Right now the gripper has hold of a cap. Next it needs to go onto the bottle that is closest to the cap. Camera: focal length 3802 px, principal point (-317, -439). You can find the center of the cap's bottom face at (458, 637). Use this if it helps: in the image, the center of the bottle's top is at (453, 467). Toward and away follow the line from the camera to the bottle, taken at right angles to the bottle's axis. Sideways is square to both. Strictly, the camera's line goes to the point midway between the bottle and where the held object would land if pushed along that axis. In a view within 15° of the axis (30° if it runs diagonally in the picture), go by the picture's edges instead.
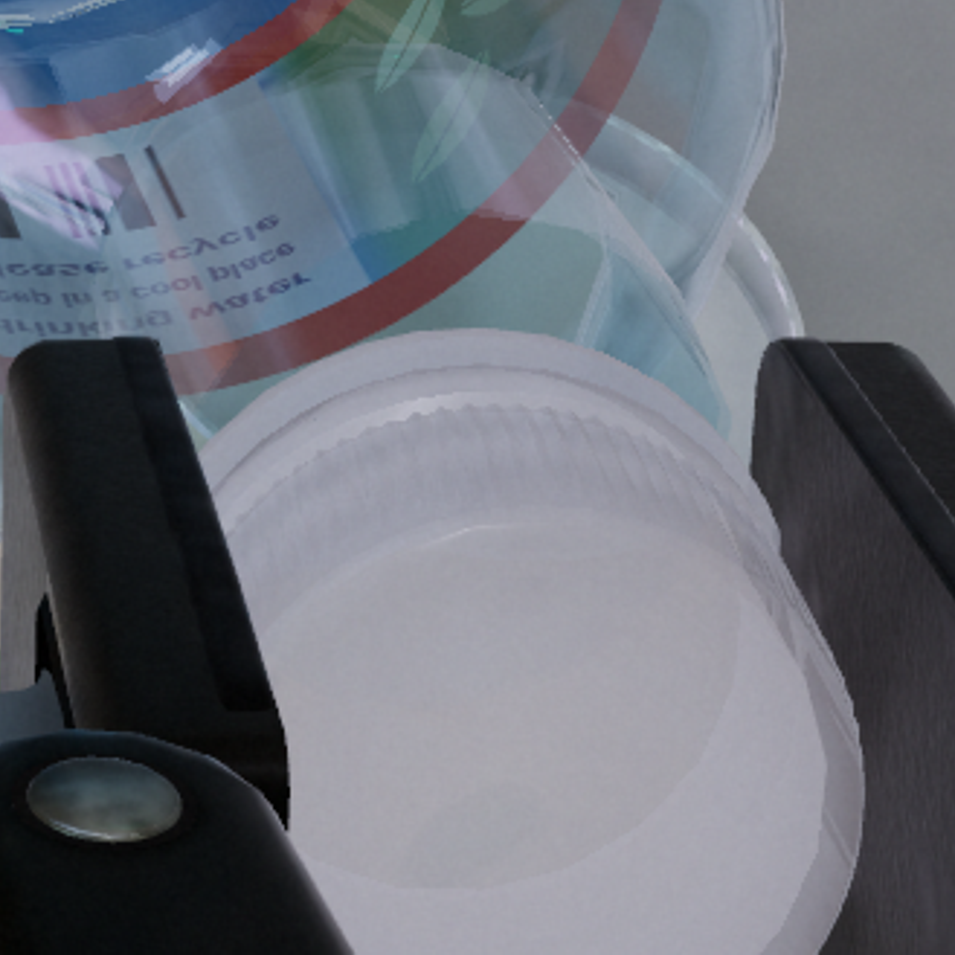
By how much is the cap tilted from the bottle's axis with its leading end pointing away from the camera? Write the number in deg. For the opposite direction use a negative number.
+9
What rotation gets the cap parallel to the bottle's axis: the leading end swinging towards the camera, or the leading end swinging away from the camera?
Towards
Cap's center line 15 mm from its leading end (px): (530, 825)
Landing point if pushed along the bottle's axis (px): (435, 593)
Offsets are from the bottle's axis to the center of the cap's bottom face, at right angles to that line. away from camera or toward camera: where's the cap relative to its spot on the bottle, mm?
away from camera, 5 mm
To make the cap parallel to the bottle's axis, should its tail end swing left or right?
Right
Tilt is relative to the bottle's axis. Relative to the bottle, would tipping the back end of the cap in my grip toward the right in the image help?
Yes
